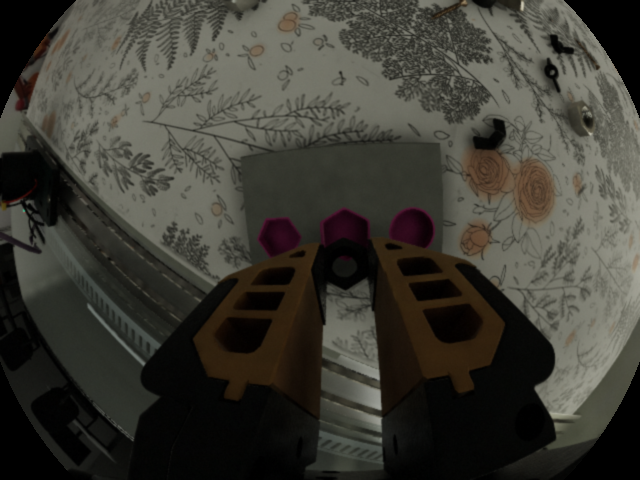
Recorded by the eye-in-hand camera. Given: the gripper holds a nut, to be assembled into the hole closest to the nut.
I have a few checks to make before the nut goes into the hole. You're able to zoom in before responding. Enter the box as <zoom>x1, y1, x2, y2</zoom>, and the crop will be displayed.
<zoom>280, 180, 440, 340</zoom>
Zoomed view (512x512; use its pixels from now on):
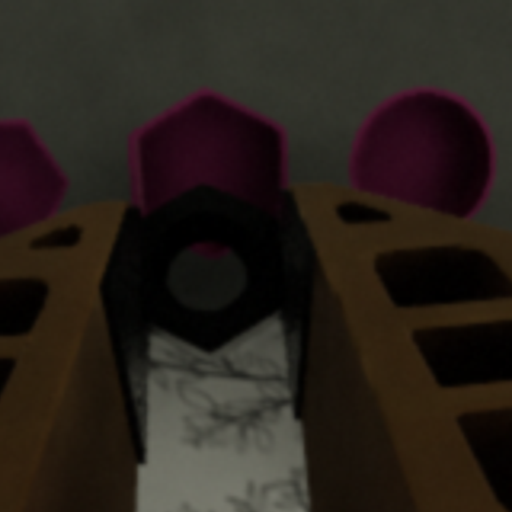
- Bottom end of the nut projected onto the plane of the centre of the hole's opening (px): (209, 245)
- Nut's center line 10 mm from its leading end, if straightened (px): (206, 313)

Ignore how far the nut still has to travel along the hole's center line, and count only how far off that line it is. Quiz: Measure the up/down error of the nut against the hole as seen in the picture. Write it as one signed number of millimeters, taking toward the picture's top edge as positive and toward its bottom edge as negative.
-10.4 mm

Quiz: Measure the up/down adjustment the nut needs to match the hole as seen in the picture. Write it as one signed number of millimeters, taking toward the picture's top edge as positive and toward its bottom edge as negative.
+10.4 mm
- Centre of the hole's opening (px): (209, 175)
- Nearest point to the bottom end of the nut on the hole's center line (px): (207, 203)
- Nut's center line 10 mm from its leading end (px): (206, 265)
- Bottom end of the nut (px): (207, 284)

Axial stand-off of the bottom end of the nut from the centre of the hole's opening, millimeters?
Hard to tell when looking along the axis: probably 12 to 24 mm. A look from the side would help.

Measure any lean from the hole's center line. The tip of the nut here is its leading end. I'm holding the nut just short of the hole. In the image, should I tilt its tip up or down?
Up

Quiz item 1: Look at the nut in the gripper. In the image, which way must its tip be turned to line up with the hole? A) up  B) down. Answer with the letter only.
A
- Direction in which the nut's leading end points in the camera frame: [0.12, 0.33, 0.94]
